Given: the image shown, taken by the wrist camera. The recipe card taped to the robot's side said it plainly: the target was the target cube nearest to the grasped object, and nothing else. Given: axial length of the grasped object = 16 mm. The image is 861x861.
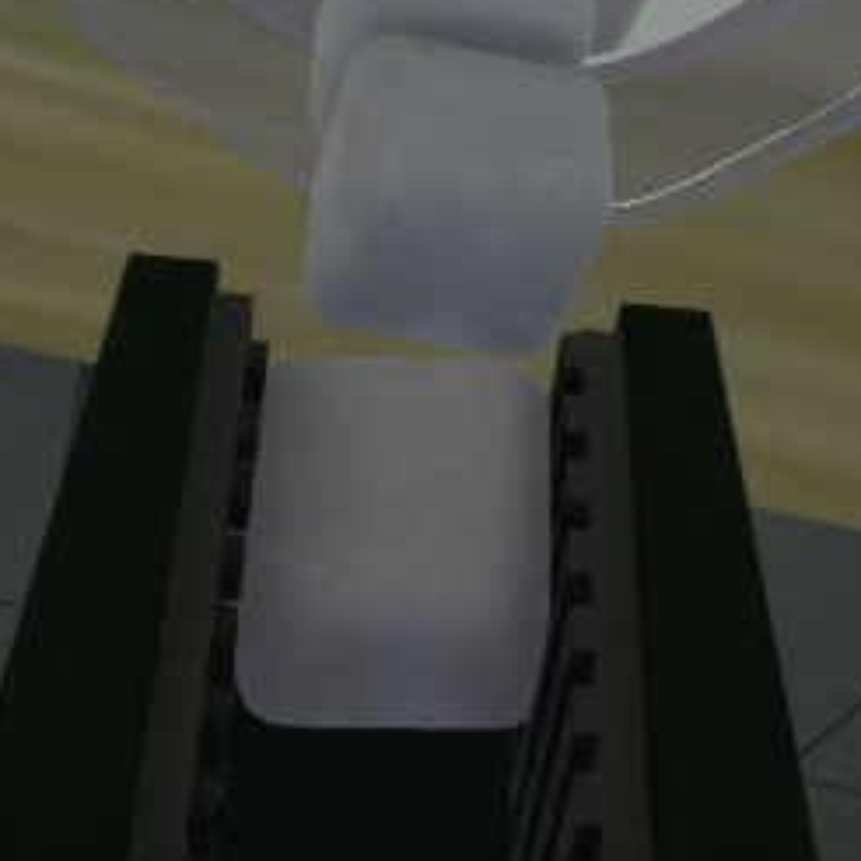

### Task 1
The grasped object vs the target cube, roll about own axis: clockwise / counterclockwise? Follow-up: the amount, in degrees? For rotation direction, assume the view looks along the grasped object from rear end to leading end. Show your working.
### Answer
Across its leading end, its midline runs from (260,404) to (545,407)
Matched to the target cube, that would run from (262,380) to (539,430)
So it's rolled about 17° counterclockwise
So: 17° counterclockwise

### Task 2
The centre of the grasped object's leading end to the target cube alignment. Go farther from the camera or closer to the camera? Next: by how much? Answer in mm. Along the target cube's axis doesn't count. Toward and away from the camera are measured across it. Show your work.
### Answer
Leading end at (402,406), target cube at (453,284)
Gap along the axis ≈ 10.1 mm
Pushed straight on, it lands at (409,258)
Its miss has a component of 23.8 px closer to the camera
Scale that way ≈ 10.45 px/mm
Offset = 23.8 / 10.45 = 2.3 mm
So: 2.3 mm farther

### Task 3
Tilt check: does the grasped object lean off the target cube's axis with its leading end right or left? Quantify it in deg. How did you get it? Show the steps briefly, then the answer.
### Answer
Leading end at (402,406)
10 mm back along its center line: (392,571)
If it were straight, that would be at (393,572)
The difference has a component of 1.8 px left
At about 19.51 px/mm, that's 1.8 / 19.51 = 0.1 mm
Its rear end leans asin(0.1 / 10) = 1° that way, so its leading end points right
So: 1° right

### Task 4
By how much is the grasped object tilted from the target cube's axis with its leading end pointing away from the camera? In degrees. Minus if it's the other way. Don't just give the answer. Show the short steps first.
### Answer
Leading end at (402,406)
10 mm back along its center line: (392,571)
If it were straight, that would be at (393,572)
The difference has a component of 0.5 px closer to the camera
At about 9.97 px/mm, that's 0.5 / 9.97 = 0.1 mm
Its rear end leans asin(0.1 / 10) = 1° that way, so its leading end points farther from the camera
So: 1
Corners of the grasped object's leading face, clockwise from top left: (248,338), (543,340), (547,469), (273,466)
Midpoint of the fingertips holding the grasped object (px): (396,478)
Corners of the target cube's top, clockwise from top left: (356,182), (614,229), (541,376), (303,335)
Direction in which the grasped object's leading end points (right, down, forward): [0.06, -0.69, 0.72]
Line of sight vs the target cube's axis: 53°
